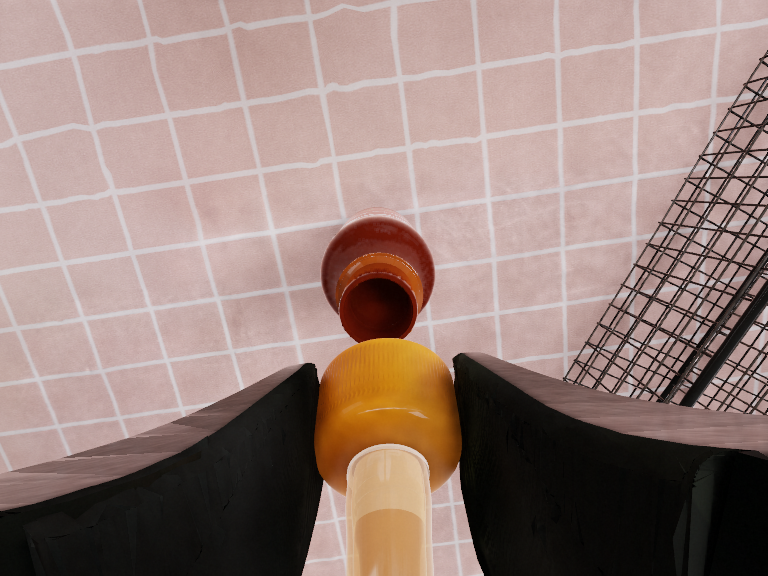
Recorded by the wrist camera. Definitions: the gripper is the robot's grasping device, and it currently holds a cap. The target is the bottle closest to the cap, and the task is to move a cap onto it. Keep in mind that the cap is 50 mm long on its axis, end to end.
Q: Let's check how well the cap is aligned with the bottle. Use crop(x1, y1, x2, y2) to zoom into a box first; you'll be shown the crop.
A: crop(150, 116, 610, 576)
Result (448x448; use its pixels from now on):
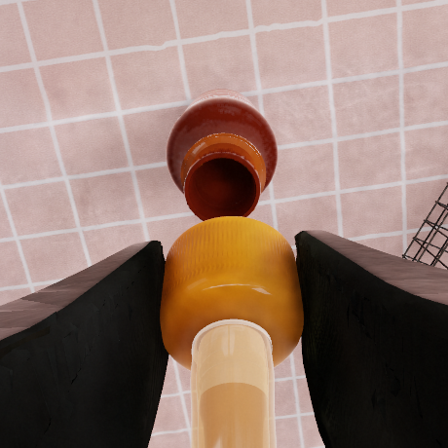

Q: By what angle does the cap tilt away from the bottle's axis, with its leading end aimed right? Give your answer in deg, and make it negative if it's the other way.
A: -0.3

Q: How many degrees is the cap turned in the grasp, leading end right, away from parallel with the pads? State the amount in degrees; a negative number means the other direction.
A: 0.3

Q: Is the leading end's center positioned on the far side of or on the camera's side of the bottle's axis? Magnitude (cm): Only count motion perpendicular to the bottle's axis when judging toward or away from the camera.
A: 1.05 cm to the far side

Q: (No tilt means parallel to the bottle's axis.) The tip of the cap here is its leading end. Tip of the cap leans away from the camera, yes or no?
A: No

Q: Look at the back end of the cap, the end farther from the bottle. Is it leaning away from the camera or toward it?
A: Away
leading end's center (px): [230, 268]
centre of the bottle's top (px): [222, 190]
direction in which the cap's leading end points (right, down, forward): [-0.03, -0.46, 0.89]
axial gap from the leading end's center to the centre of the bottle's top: 3.00 cm
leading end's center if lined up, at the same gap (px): [222, 229]
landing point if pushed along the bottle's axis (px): [228, 221]
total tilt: 13.1°
